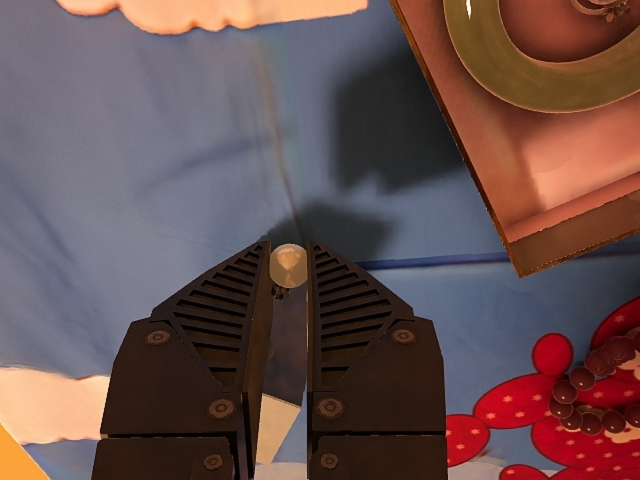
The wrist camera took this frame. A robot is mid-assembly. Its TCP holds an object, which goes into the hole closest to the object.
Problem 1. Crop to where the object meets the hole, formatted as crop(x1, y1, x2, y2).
crop(180, 220, 360, 400)
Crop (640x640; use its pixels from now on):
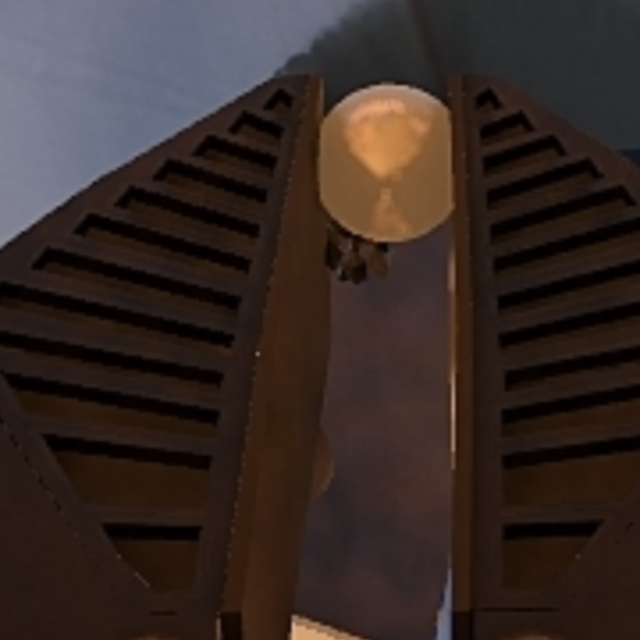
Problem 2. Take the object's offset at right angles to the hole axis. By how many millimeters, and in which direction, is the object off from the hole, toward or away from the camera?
4 mm away from the camera
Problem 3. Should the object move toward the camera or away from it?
toward
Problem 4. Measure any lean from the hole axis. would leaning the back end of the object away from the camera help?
yes
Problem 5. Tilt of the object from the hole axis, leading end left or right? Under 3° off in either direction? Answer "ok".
ok
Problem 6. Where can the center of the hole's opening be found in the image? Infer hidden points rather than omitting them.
[263, 449]
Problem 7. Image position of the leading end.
[341, 279]
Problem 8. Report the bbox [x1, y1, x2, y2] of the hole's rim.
[191, 393, 334, 508]
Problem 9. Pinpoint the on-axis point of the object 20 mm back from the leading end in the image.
[407, 121]
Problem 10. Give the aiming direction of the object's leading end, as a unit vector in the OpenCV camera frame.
[-0.33, 0.74, 0.59]
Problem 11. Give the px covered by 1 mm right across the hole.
10.6
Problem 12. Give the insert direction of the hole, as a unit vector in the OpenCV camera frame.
[-0.36, 0.77, 0.52]
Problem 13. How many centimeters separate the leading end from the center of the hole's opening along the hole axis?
1.9 cm
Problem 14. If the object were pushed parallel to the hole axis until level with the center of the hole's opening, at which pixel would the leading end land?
[279, 422]
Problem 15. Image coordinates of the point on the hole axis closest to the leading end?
[326, 304]
